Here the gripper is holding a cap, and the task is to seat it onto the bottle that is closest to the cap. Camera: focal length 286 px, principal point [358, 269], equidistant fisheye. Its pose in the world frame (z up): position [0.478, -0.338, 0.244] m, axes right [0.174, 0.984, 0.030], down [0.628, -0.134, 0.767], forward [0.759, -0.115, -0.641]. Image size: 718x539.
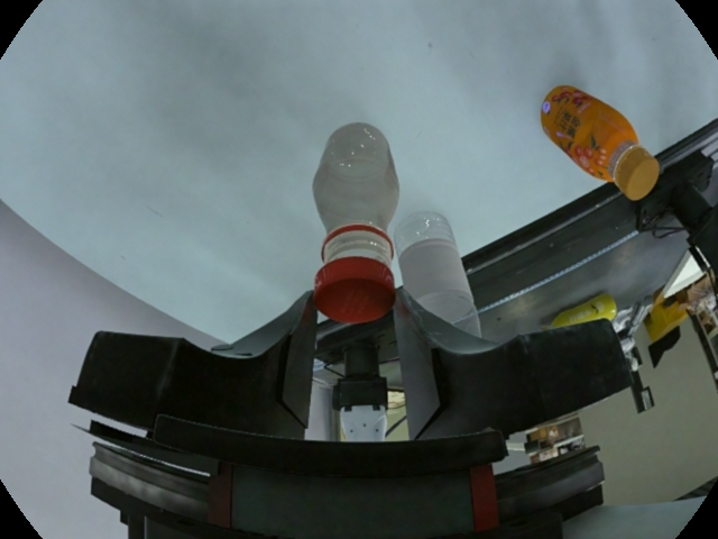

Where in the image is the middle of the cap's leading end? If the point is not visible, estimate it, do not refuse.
[354, 283]

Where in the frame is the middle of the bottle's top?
[358, 271]

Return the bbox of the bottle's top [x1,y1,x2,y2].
[325, 249, 390, 290]

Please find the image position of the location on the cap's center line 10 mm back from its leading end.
[354, 300]

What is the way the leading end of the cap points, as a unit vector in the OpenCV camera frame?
[-0.03, -0.76, 0.65]

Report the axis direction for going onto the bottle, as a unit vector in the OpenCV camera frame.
[-0.03, -0.77, 0.64]

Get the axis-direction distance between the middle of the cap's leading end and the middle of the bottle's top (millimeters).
9.6

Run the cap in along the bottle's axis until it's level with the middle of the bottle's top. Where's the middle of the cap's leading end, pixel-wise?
[354, 268]

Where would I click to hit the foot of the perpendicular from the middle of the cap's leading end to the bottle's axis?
[358, 286]

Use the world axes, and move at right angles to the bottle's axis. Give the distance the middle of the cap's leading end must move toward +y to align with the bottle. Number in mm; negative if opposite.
1.7

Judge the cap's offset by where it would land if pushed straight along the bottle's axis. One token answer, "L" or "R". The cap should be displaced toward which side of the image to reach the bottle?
R

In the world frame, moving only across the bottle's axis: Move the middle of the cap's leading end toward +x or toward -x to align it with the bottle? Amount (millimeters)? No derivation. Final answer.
2.5 mm +x

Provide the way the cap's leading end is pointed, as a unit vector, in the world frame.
[0.02, -0.01, -1.00]

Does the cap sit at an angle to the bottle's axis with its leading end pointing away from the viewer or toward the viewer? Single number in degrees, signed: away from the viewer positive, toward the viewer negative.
1

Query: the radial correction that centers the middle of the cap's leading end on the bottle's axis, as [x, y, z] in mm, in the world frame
[2.5, 1.7, 0.0]

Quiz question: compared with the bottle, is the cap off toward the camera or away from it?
Toward it

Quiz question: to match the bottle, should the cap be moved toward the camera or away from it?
Away from it

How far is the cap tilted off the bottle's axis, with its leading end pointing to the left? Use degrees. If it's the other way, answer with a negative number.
0

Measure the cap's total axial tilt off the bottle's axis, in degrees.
1
